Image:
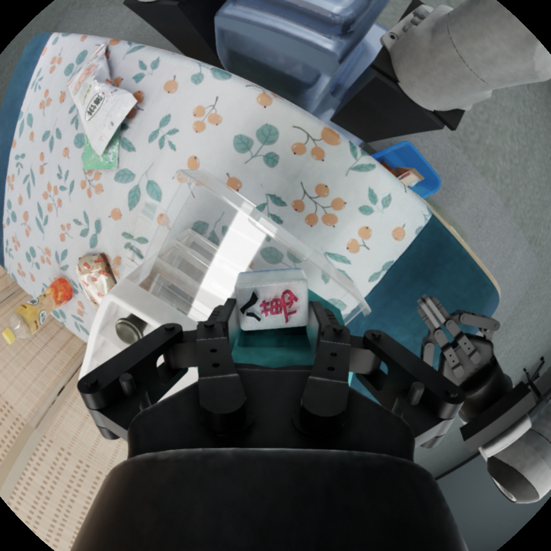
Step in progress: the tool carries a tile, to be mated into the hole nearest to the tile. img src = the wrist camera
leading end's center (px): (274, 320)
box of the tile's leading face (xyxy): [241, 310, 308, 332]
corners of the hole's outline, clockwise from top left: (243, 322), (309, 322), (312, 346), (236, 346)
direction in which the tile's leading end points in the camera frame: [0.07, 0.92, 0.37]
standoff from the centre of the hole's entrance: 0.8 cm
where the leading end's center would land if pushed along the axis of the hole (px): (274, 329)
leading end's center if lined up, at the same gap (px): (274, 325)
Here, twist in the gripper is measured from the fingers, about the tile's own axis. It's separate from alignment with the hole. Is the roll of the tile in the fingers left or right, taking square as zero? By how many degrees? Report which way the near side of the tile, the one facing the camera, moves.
2.2° right
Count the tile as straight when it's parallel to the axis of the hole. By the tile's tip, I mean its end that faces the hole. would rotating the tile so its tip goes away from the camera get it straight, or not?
yes
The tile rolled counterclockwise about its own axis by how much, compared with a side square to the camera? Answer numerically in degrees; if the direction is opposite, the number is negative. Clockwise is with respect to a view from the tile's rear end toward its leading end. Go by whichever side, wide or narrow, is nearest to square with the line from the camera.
-0.8
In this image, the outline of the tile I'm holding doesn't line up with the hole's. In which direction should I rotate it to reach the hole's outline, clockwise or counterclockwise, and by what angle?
Clockwise, 5.4°.
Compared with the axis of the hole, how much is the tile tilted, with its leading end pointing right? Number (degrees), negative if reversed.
0.8
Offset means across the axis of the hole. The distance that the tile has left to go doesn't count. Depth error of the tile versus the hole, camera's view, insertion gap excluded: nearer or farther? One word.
farther
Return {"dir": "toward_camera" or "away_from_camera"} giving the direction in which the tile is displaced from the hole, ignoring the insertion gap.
{"dir": "away_from_camera"}
